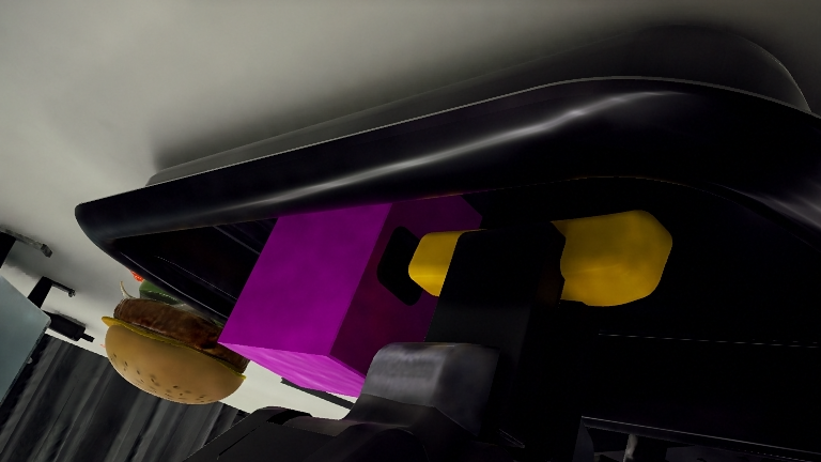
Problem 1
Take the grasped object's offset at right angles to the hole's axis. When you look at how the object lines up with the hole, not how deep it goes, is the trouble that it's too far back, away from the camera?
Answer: No
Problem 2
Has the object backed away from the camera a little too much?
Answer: No
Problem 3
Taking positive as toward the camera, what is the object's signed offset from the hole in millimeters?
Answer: +4.2 mm
